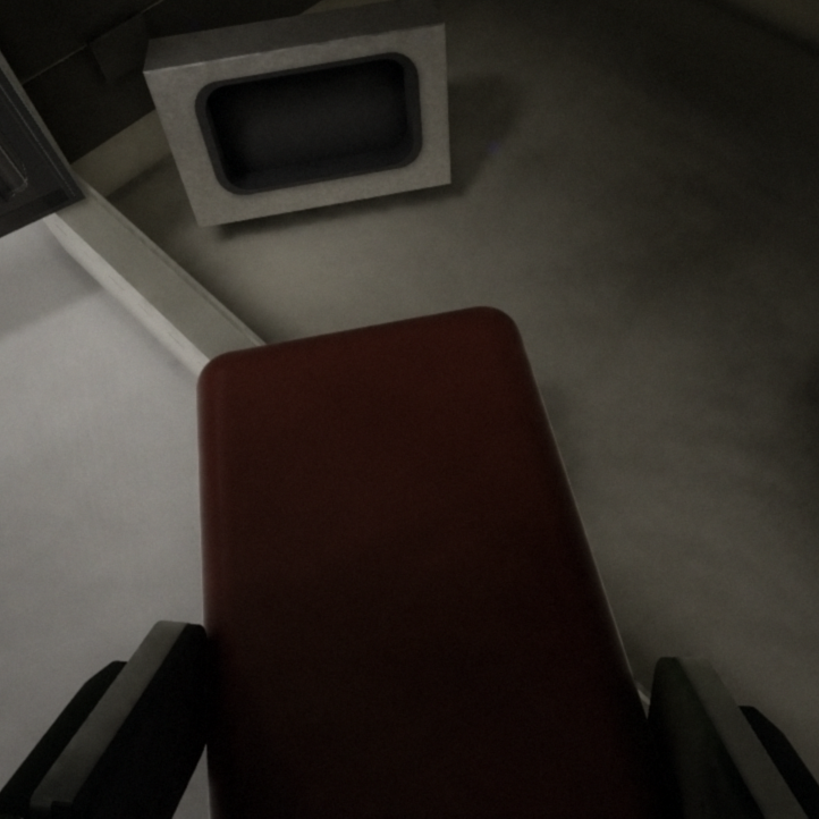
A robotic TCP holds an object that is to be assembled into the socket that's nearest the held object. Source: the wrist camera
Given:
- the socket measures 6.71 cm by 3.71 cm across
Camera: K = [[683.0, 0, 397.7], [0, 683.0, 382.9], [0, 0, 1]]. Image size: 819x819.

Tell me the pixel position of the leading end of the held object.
(360, 360)
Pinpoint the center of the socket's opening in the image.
(314, 127)
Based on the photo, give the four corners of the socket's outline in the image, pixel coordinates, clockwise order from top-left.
(198, 89), (407, 55), (415, 161), (230, 193)
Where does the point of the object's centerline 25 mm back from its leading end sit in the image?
(378, 465)
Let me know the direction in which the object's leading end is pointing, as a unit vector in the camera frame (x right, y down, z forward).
[-0.17, -0.85, 0.50]
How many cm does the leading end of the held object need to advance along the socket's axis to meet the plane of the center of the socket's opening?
11.8 cm
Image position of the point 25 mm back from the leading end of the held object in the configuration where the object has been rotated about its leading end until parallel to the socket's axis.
(377, 450)
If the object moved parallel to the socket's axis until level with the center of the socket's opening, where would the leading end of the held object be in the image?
(311, 114)
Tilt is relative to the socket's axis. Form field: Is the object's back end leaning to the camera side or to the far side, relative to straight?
The back end leans 13° to the far side.
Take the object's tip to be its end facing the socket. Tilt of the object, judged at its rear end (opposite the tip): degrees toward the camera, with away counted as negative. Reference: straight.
-13°
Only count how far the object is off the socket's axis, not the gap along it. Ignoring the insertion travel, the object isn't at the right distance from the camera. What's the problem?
It's too close to the camera.
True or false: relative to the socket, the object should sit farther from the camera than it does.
True
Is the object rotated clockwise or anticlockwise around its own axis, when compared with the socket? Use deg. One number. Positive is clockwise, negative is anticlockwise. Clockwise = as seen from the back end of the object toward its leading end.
-1
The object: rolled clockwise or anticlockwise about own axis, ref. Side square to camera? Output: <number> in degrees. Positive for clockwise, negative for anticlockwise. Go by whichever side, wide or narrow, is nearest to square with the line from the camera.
-1
